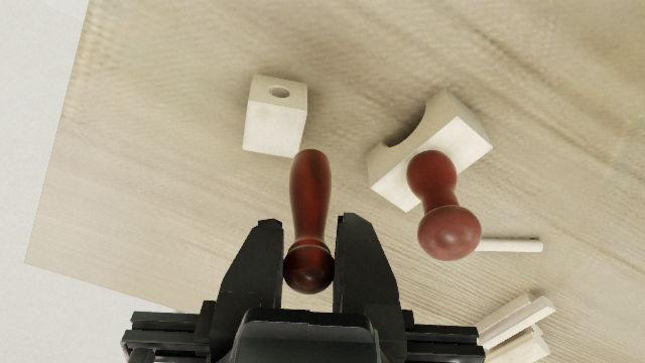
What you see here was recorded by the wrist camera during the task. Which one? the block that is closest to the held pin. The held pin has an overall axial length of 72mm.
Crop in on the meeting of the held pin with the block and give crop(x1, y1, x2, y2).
crop(220, 80, 450, 310)
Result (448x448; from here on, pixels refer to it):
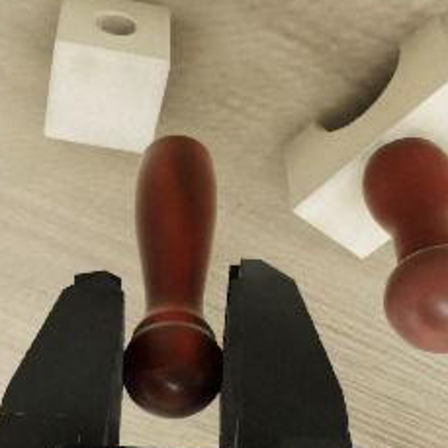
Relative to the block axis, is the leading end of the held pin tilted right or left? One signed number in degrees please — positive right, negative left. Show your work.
Leading end at (176, 164)
50 mm back along its center line: (174, 314)
If it were straight, that would be at (172, 323)
The difference has a component of 0.7 px right
At about 5.15 px/mm, that's 0.7 / 5.15 = 0.1 mm
Its back end leans asin(0.1 / 50) = 0° that way
So: 0
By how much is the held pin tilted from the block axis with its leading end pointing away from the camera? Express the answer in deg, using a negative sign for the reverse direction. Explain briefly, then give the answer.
Leading end at (176, 164)
50 mm back along its center line: (174, 314)
If it were straight, that would be at (172, 323)
The difference has a component of 8.3 px towards the camera
At about 3.5 px/mm, that's 8.3 / 3.5 = 2.4 mm
Its back end leans asin(2.4 / 50) = 3° that way, so its leading end points away from the camera
So: +3
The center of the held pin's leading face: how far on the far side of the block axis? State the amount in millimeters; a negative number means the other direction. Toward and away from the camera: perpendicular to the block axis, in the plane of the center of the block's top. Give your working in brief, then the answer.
Leading end at (176, 164), block at (104, 102)
Gap along the axis ≈ 19.8 mm
Pushed straight on, it lands at (177, 117)
Its miss has a component of 7.6 px away from the camera
Scale that way ≈ 3.25 px/mm
Offset = 7.6 / 3.25 = 2.3 mm
So: +2.3
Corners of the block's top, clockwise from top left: (54, 42), (170, 64), (149, 157), (42, 138)
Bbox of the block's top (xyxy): [42, 42, 170, 157]
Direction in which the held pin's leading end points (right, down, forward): [-0.01, -0.61, 0.79]
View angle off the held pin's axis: 35°
